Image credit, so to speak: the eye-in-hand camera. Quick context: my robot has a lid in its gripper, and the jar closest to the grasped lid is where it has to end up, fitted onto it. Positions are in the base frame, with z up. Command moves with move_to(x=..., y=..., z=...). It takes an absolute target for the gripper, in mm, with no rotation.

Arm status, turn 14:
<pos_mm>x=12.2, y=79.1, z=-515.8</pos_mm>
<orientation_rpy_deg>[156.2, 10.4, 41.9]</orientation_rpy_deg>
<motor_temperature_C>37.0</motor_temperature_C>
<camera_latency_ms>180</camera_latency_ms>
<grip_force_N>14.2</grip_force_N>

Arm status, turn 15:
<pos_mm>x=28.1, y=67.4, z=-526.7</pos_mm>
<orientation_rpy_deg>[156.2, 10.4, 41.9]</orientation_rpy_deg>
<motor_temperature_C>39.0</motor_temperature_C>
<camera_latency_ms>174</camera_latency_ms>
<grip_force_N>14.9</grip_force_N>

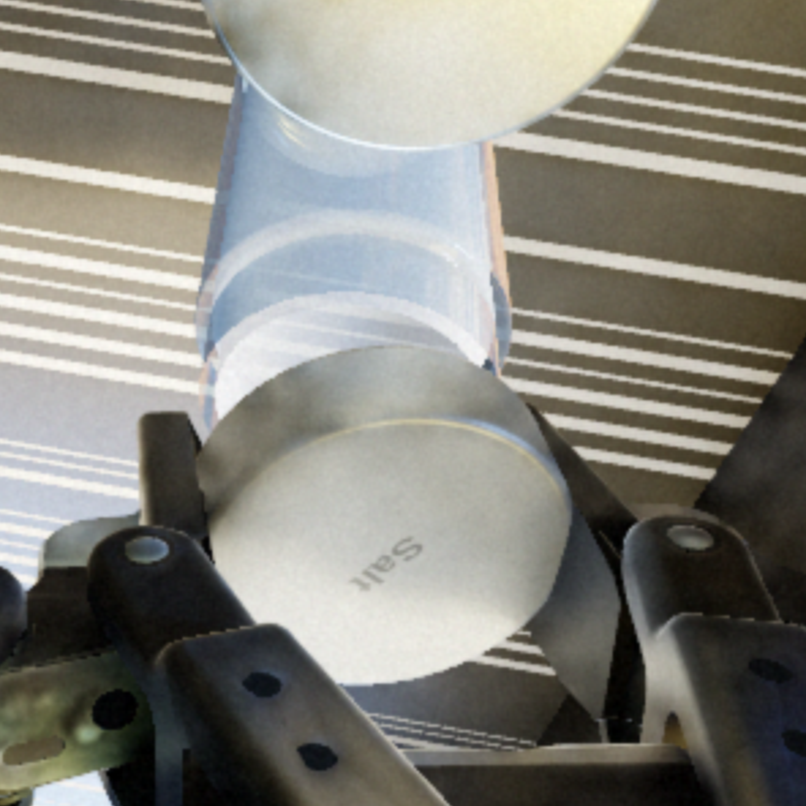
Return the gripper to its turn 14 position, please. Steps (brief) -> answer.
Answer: Now at x=28.1, y=67.4, z=-526.7
Move by x=-15.9, y=11.7, z=10.9
x: 28.1 - 15.9 = 12.2
y: 67.4 + 11.7 = 79.1
z: -526.7 + 10.9 = -515.8
Answer: move_to(x=12.2, y=79.1, z=-515.8)
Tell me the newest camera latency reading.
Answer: 174 ms
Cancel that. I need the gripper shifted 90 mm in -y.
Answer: move_to(x=28.1, y=-22.6, z=-526.7)
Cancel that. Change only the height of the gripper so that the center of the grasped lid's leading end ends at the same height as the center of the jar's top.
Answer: move_to(x=28.1, y=67.4, z=-549.4)
